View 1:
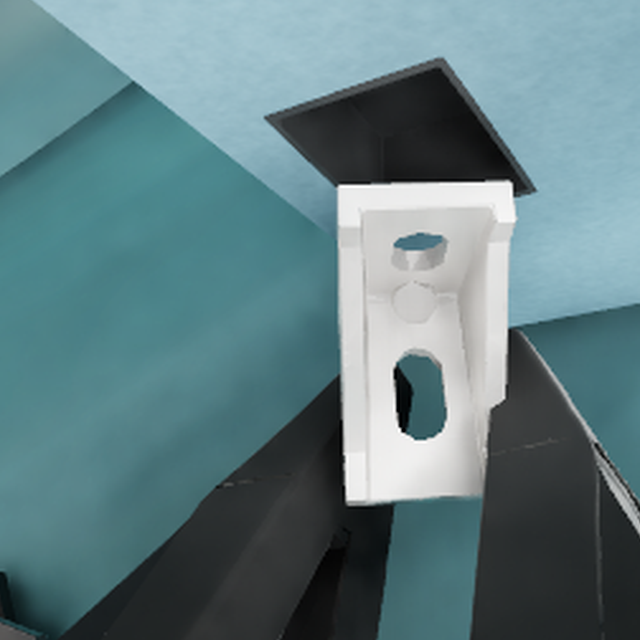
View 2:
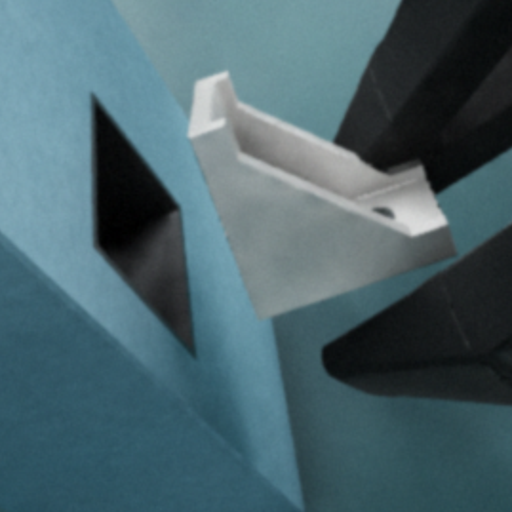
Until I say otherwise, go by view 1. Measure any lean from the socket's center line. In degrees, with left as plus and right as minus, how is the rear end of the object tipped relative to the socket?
-2°
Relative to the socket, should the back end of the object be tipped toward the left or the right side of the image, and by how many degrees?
Toward the left side, 2 degrees
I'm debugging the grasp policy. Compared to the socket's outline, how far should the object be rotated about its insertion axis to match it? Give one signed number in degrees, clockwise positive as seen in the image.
-28°
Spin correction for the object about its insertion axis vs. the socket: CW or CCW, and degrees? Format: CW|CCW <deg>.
CCW 28
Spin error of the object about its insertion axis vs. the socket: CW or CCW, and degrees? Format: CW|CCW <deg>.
CW 28
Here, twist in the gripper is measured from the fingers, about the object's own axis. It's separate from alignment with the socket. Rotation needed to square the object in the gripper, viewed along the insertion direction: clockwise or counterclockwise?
Counterclockwise
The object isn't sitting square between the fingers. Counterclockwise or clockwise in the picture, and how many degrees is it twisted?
Clockwise, 29°
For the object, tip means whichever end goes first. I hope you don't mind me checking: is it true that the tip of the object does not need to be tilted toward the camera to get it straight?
Yes
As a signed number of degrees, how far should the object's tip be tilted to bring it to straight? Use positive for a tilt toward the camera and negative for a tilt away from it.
-2°
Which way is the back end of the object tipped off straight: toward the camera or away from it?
The back end is tipped away from the camera.
